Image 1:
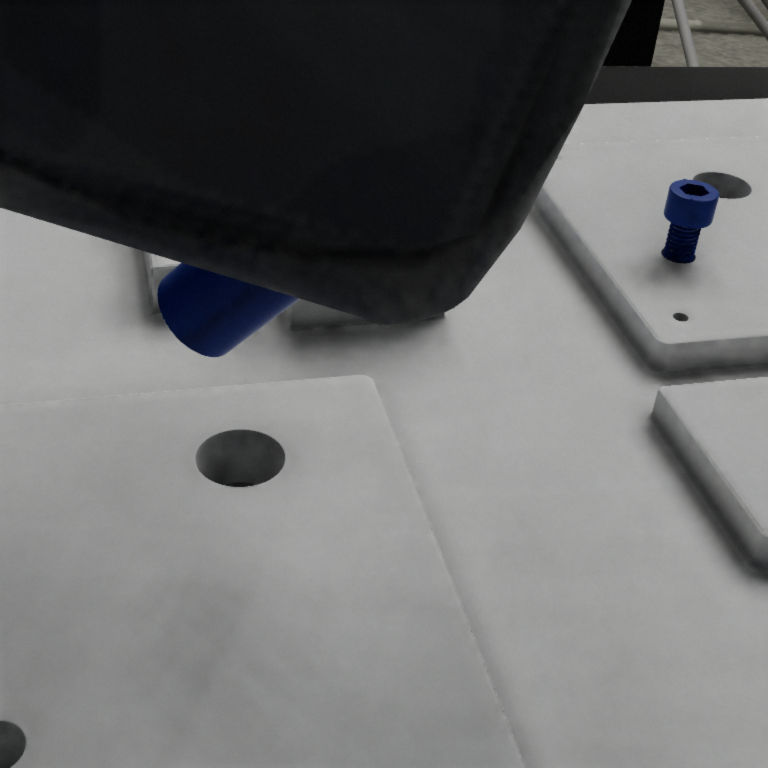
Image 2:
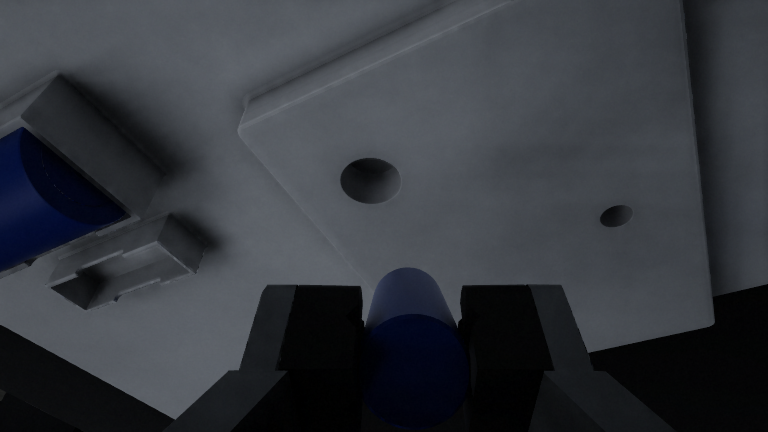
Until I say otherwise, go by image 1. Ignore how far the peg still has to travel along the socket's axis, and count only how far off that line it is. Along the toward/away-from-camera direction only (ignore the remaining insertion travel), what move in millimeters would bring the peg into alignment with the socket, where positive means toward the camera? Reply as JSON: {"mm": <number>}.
{"mm": -7.7}

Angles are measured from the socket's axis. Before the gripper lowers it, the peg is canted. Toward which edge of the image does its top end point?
Right

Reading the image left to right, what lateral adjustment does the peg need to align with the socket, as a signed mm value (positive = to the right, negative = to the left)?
+7.5 mm

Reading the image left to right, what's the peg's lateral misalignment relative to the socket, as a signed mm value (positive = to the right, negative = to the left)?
-7.5 mm

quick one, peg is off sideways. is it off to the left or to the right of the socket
to the left

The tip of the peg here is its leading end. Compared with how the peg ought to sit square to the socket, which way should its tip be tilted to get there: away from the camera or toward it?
Toward it

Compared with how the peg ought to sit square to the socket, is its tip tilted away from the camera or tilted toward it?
Away from the camera

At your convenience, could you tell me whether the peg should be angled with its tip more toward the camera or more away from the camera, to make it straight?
Toward
